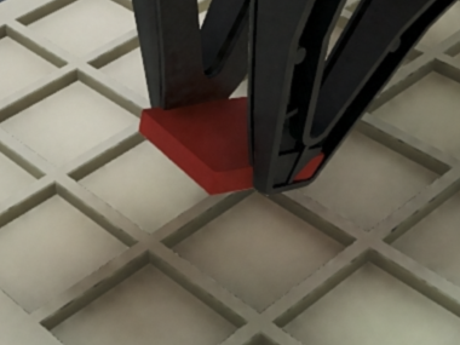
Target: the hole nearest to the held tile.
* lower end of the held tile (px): (227, 154)
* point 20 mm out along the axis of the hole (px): (257, 160)

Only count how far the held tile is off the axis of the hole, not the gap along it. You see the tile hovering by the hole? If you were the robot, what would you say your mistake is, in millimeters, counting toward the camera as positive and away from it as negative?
-6.4 mm

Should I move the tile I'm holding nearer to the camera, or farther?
I should move it nearer.

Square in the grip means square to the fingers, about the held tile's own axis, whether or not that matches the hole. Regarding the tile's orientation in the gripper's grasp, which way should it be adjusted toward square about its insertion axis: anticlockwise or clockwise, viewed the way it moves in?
Anticlockwise

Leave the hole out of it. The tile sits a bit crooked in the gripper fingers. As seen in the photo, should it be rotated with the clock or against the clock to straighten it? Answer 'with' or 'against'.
against
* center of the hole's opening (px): (257, 240)

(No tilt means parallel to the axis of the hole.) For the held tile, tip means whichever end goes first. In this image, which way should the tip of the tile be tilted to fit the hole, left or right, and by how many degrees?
Right, 12 degrees

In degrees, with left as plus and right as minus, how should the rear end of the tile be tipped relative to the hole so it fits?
+12°
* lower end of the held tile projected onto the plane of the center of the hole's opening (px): (229, 218)
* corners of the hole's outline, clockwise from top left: (160, 241), (256, 177), (356, 239), (259, 312)
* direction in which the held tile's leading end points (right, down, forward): [-0.15, 0.85, 0.50]

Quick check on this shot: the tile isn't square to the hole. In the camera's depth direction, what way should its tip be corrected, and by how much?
Away from the camera, 12°

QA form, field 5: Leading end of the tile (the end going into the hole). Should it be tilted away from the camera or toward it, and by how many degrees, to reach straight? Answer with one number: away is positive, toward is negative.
12°

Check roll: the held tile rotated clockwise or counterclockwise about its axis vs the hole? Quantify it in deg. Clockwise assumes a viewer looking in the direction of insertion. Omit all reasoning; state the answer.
clockwise, 11°

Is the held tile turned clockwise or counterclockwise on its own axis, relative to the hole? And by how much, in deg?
clockwise, 11°
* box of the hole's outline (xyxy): [160, 177, 356, 312]
